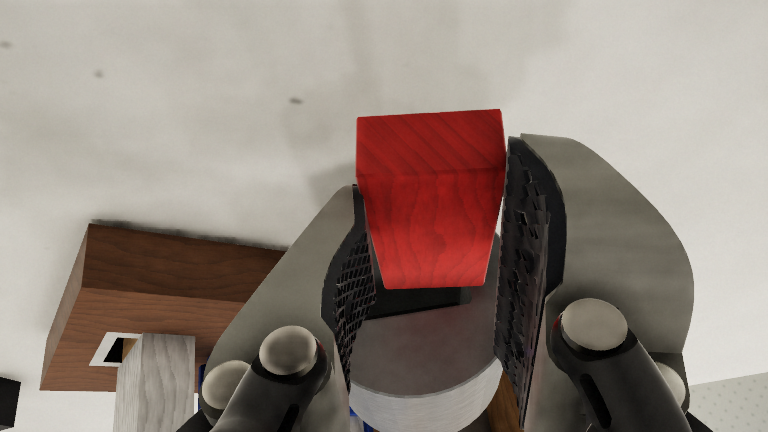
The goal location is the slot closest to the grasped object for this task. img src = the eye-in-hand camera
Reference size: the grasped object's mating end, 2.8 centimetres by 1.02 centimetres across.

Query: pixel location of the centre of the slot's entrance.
(409, 287)
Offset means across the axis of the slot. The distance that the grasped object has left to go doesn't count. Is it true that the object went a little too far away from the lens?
Yes
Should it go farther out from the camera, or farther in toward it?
Farther in toward the camera, 1 mm.
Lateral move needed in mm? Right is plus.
-7 mm
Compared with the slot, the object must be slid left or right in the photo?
Left
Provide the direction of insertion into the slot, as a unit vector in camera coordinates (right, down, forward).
[0.08, 0.50, 0.86]
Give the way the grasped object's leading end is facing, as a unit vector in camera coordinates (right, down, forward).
[0.08, 0.47, 0.88]
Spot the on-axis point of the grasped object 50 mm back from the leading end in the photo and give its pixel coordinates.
(431, 190)
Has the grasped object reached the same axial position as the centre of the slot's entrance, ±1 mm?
Yes
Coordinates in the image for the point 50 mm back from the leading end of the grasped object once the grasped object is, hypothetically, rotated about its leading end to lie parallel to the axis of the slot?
(430, 184)
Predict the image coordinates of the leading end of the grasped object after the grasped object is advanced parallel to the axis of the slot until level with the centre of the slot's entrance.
(433, 280)
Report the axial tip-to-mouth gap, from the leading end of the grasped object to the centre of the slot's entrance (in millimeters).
1 mm
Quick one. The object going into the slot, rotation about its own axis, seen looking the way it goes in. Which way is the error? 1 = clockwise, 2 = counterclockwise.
1
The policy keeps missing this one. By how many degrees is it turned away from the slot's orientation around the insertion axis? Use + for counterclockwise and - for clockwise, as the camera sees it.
-8°
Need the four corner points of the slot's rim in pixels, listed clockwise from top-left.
(348, 272), (461, 253), (473, 302), (354, 322)
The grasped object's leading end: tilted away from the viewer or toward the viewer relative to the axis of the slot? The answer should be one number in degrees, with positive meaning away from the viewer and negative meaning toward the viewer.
2
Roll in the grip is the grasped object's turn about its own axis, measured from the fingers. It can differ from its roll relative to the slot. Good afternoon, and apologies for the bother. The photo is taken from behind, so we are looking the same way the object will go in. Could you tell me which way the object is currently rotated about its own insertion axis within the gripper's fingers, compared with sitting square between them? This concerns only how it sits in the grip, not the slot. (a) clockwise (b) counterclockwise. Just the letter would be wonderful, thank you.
b
